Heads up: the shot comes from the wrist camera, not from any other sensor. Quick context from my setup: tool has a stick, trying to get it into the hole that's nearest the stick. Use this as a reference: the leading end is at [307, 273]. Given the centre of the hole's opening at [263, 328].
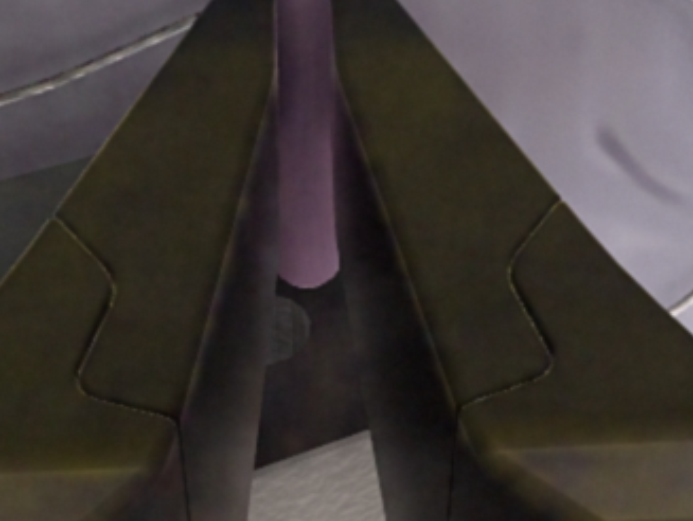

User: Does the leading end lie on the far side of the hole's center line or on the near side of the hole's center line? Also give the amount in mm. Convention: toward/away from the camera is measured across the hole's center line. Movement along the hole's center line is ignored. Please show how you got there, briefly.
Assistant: Leading end at [307, 273], hole at [263, 328]
Gap along the axis ≈ 4.4 mm
Pushed straight in, it lands at [308, 308]
Its miss has a component of 17.6 px to the far side
Scale that way ≈ 8.13 px/mm
Offset = 17.6 / 8.13 = 2.2 mm
Answer: 2.2 mm to the far side

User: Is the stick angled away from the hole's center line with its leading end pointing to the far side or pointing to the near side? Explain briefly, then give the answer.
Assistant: If it were straight, the stick would be seen about 45° from end-on
It's seen about 52° from end-on
Its tail end leans 52 - 45 = 7° to the far side, so its leading end points to the near side
Answer: Near side
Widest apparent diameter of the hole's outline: 95 px
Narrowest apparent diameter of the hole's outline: 69 px
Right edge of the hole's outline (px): [311, 325]
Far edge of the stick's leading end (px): [306, 254]
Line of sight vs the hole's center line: 43°
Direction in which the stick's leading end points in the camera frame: [-0.02, 0.86, 0.51]
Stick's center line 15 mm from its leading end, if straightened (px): [302, 145]
